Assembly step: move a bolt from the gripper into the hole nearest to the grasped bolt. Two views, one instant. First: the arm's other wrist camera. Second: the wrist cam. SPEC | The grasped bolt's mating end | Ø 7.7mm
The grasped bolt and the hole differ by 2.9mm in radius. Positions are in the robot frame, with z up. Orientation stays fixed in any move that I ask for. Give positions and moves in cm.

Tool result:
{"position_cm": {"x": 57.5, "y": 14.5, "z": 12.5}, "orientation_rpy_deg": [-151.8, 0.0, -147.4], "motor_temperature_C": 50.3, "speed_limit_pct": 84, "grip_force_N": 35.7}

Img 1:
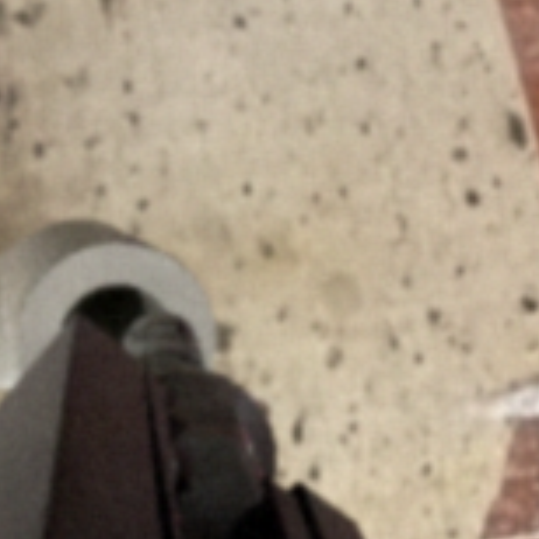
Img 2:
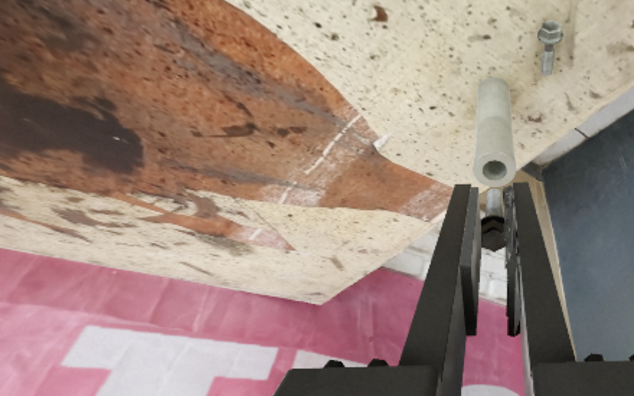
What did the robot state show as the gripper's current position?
{"x": 57.5, "y": 14.5, "z": 12.5}
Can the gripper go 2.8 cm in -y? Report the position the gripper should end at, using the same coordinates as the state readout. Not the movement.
{"x": 57.5, "y": 11.7, "z": 12.5}
